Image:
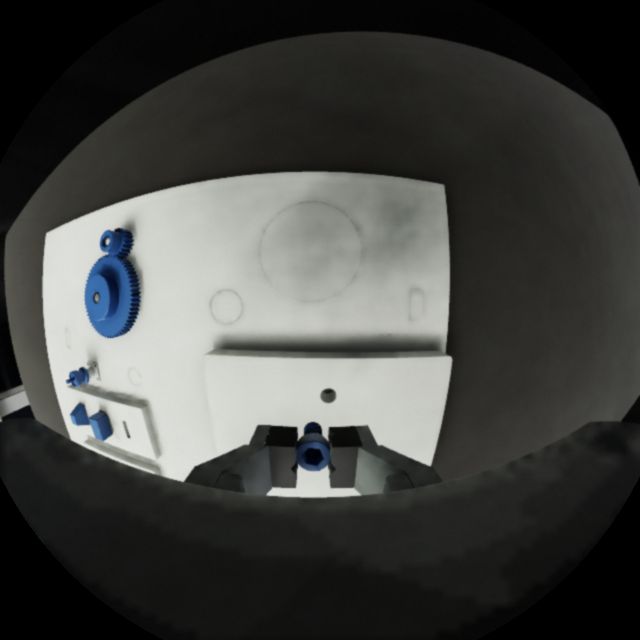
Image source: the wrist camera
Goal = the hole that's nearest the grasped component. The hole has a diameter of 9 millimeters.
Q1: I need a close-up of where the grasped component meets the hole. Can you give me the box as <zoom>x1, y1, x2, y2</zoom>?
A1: <zoom>250, 360, 370, 480</zoom>
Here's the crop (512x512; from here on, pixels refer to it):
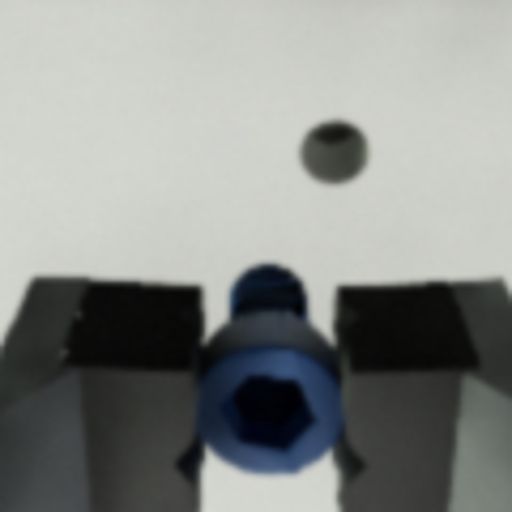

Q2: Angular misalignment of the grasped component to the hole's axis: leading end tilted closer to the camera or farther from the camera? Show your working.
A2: If it were straight, the grasped component would be seen about 32° from end-on
It's seen about 20° from end-on
Its tail end leans 32 - 20 = 12° closer to the camera, so its leading end points farther from the camera
So: Farther

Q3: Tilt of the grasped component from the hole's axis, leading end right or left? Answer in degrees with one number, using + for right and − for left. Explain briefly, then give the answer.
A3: Leading end at [268, 297]
20 mm back along its center line: [266, 373]
If it were straight, that would be at [262, 410]
The difference has a component of 5.6 px right
At about 11.23 px/mm, that's 5.6 / 11.23 = 0.5 mm
Its tail end leans asin(0.5 / 20) = 1° that way, so its leading end points left
So: -1

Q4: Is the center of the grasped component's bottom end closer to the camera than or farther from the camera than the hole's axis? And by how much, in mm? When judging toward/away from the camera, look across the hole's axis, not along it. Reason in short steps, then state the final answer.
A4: Leading end at [268, 297], hole at [334, 153]
Gap along the axis ≈ 31.7 mm
Pushed straight in, it lands at [274, 174]
Its miss has a component of 20.4 px farther from the camera
Scale that way ≈ 6.68 px/mm
Offset = 20.4 / 6.68 = 3.1 mm
So: 3.1 mm farther
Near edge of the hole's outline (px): [334, 122]
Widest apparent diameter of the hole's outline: 68 px
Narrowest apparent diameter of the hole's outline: 60 px
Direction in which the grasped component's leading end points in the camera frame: [-0.02, 0.09, 1.00]
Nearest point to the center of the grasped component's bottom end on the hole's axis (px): [344, 273]
